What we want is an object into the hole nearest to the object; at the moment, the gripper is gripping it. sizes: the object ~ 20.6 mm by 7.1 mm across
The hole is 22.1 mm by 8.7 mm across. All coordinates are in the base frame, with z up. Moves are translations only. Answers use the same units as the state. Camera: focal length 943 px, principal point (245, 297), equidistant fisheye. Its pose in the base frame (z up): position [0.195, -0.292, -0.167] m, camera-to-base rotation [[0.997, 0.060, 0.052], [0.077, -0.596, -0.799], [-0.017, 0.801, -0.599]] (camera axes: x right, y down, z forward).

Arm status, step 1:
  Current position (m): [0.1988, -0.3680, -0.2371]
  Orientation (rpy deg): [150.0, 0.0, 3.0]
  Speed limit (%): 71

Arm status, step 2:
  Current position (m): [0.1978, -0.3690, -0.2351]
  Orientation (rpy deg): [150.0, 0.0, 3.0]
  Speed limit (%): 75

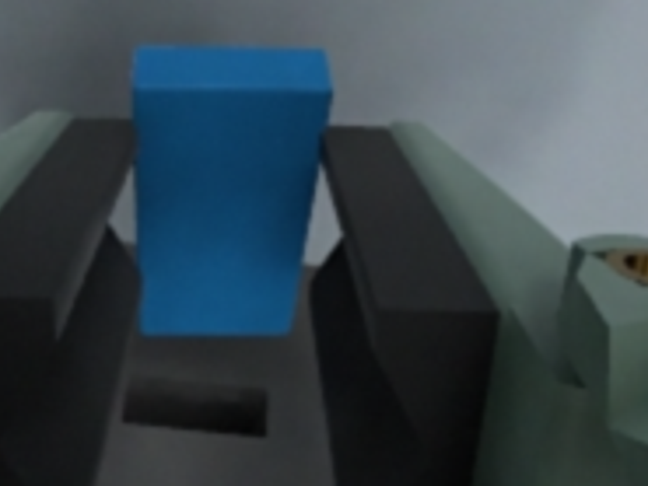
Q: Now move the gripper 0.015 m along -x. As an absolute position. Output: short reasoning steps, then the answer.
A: Now at [0.1978, -0.3690, -0.2351]
Move by [-0.0150, 0.0000, 0.0000]
x: 0.1978 - 0.0150 = 0.1828
y: -0.3690 + 0.0000 = -0.3690
z: -0.2351 + 0.0000 = -0.2351
Answer: [0.1828, -0.3690, -0.2351]
